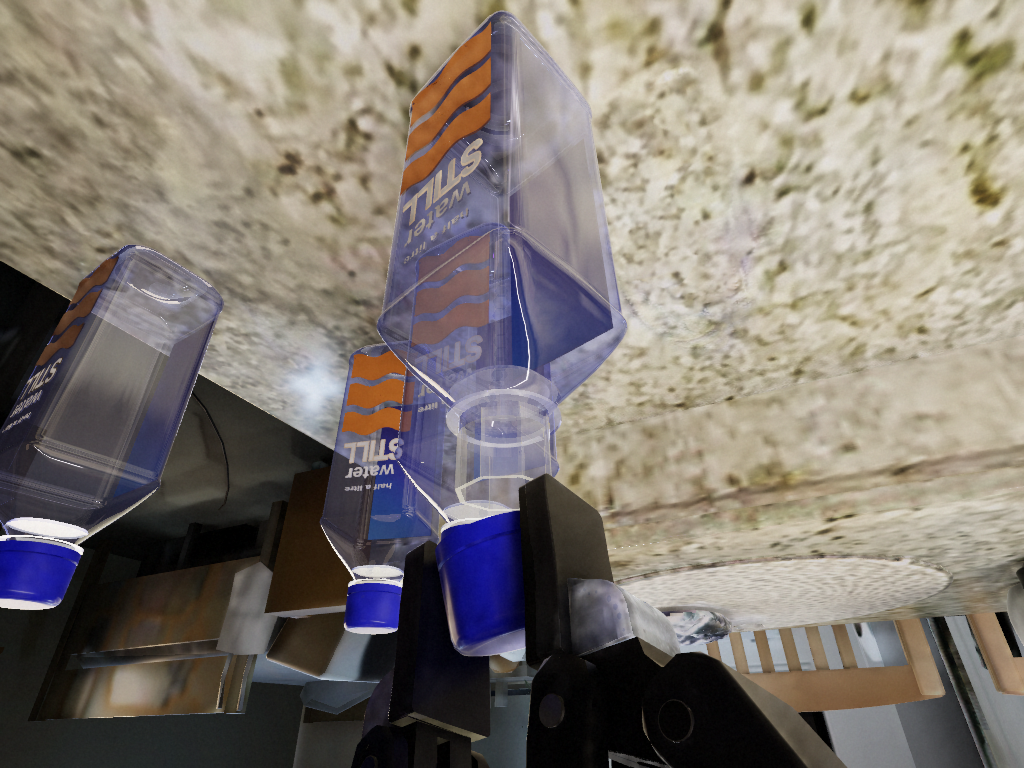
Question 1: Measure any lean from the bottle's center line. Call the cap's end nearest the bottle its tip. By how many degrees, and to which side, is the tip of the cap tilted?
13° to the left

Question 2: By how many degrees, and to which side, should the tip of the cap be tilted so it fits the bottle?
13° to the right

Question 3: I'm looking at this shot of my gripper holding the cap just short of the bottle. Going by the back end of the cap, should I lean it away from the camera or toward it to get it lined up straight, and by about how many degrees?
Away from the camera, 2°

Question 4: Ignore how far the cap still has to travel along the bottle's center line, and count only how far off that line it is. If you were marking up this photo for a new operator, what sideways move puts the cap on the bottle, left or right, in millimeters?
Right, 0.8 mm

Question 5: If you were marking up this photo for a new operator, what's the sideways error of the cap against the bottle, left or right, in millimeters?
Left, 0.8 mm

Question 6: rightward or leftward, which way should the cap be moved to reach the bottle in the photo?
rightward

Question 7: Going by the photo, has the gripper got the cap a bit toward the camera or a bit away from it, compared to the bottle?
A bit toward the camera, 5.2 mm.

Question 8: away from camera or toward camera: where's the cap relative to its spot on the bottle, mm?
toward camera, 5.2 mm
